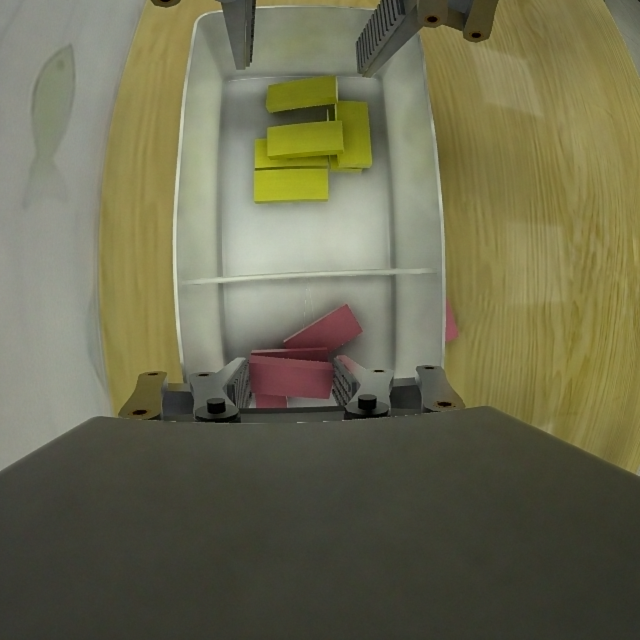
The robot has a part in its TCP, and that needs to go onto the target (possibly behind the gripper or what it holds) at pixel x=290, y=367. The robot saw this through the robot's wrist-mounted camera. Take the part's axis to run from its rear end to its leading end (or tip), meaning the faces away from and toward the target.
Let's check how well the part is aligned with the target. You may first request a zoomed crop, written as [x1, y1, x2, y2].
[240, 300, 370, 430]
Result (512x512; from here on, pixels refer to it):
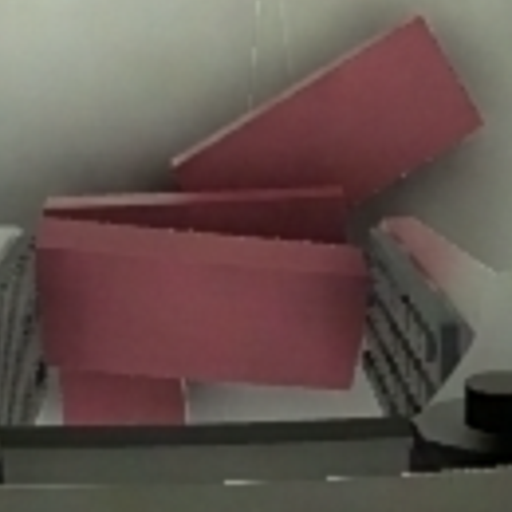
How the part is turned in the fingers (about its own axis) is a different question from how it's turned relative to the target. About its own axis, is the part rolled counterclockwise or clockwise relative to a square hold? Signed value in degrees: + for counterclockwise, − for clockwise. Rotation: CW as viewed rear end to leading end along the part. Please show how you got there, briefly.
Across its leading end, its midline runs from [37, 276] to [357, 305]
Square in the fingers, that would run from [38, 294] to [360, 287]
So it's rolled about 8° clockwise
So: -8
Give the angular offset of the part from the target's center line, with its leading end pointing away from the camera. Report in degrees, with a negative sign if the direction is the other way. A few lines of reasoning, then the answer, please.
If it were straight, the part would be seen about 17° from end-on
It's seen about 35° from end-on
Its rear end leans 35 - 17 = 18° farther from the camera, so its leading end points closer to the camera
So: -18
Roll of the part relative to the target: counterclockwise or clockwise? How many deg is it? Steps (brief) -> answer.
Across its leading end, its midline runs from [37, 276] to [357, 305]
Matched to the target, that would run from [38, 298] to [360, 284]
So it's rolled about 9° clockwise
So: 9° clockwise
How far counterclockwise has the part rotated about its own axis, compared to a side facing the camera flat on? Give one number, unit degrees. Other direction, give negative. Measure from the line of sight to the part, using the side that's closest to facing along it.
-7
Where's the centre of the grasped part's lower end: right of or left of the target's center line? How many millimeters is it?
0.4 mm right
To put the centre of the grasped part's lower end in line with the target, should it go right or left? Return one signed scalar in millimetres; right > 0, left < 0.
-0.4
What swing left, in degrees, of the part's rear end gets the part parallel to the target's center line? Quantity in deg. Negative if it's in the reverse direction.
2
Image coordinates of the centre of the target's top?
[197, 267]
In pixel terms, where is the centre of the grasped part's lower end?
[198, 292]
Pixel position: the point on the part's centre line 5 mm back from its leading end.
[199, 313]
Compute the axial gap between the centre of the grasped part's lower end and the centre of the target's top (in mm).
13.2
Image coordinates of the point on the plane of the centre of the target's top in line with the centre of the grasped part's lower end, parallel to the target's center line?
[200, 267]
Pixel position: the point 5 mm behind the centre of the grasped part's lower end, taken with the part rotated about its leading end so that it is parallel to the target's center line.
[198, 302]
